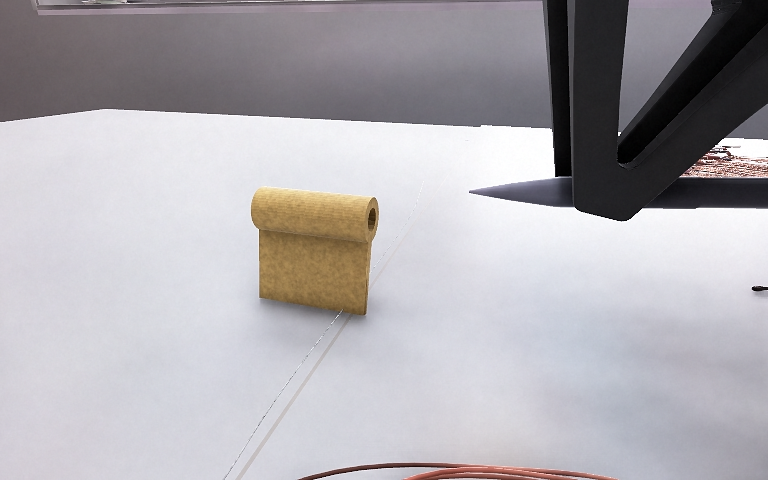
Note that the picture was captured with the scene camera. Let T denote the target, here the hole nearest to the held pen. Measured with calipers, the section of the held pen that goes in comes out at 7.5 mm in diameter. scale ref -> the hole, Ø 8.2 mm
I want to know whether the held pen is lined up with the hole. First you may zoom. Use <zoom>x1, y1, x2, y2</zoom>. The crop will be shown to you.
<zoom>320, 40, 620, 340</zoom>
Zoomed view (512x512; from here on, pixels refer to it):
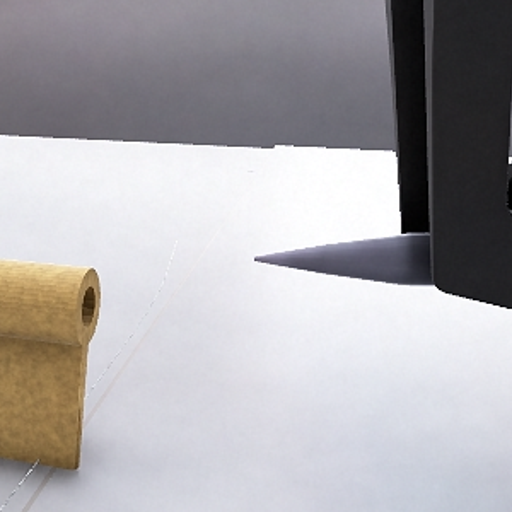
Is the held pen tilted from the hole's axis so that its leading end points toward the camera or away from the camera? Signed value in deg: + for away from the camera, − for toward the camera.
-2
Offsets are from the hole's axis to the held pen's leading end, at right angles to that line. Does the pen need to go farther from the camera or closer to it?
Farther from the camera, by 4.2 mm.
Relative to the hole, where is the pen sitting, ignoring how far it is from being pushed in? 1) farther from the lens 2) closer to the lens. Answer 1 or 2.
2
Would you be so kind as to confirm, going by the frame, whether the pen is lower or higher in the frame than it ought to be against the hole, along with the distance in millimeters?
Higher, 12.0 mm
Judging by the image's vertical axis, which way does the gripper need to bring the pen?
Down
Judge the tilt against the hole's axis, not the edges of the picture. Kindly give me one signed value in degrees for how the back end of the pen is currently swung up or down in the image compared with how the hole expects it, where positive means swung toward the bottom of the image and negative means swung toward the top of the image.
-5°
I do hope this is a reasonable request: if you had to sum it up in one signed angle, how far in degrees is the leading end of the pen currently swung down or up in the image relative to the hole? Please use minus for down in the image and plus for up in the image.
-5°
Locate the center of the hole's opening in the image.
(88, 307)
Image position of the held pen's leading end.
(253, 258)
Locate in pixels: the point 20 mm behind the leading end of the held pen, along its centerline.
(372, 259)
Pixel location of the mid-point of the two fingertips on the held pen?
(459, 288)
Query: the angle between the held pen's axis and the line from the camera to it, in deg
86 deg
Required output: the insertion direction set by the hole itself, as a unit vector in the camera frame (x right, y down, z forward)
[-0.96, -0.12, 0.27]
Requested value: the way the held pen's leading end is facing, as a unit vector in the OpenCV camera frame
[-0.97, -0.03, 0.25]
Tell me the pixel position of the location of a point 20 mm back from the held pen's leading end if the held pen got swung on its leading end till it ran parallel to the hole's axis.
(371, 269)
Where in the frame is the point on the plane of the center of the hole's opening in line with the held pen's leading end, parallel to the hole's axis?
(88, 244)
